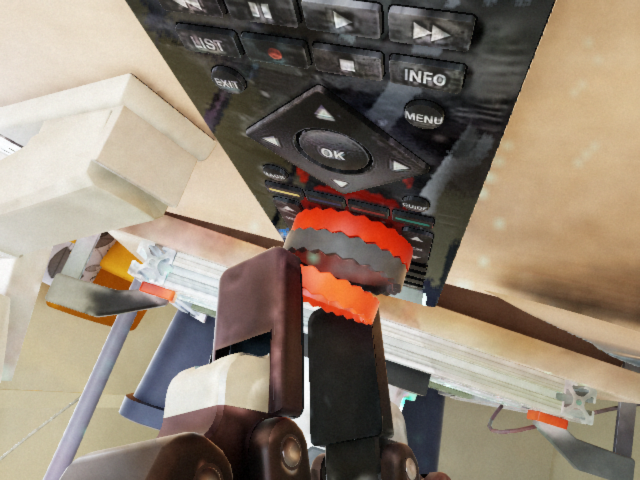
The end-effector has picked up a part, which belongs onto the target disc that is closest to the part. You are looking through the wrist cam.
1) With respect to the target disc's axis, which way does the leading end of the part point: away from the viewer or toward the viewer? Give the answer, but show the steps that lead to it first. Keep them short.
If it were straight, the part would be seen about 78° from end-on
It's seen about 82° from end-on
Its tail end leans 82 - 78 = 4° away from the viewer, so its leading end points toward the viewer
Final answer: Toward
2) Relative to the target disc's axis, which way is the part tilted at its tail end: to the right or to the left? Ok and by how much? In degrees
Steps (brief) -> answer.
Leading end at (321, 279)
10 mm back along its center line: (307, 314)
If it were straight, that would be at (310, 315)
The difference has a component of 2.7 px to the left
At about 3.85 px/mm, that's 2.7 / 3.85 = 0.7 mm
Its tail end leans asin(0.7 / 10) = 4° that way, so its leading end points to the right
Final answer: Left, 4°
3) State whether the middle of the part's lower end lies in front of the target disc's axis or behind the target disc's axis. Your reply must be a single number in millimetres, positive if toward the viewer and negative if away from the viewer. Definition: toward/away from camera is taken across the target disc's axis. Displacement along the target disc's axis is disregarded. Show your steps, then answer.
Leading end at (321, 279), target disc at (339, 274)
Gap along the axis ≈ 2.3 mm
Pushed straight on, it lands at (324, 270)
Its miss has a component of 1.1 px away from the viewer
Scale that way ≈ 0.86 px/mm
Offset = 1.1 / 0.86 = 1.3 mm
Final answer: -1.3
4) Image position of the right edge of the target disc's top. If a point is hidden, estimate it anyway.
(400, 293)
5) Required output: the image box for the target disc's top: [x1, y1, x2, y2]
[280, 249, 400, 296]
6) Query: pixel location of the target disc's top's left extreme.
(279, 255)
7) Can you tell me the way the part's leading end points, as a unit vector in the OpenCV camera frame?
[0.37, -0.91, 0.21]
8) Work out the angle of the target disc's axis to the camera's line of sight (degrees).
77°
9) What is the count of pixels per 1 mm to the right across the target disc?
3.8
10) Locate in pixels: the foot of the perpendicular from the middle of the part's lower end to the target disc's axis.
(337, 283)
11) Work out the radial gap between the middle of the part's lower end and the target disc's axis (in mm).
4.4 mm
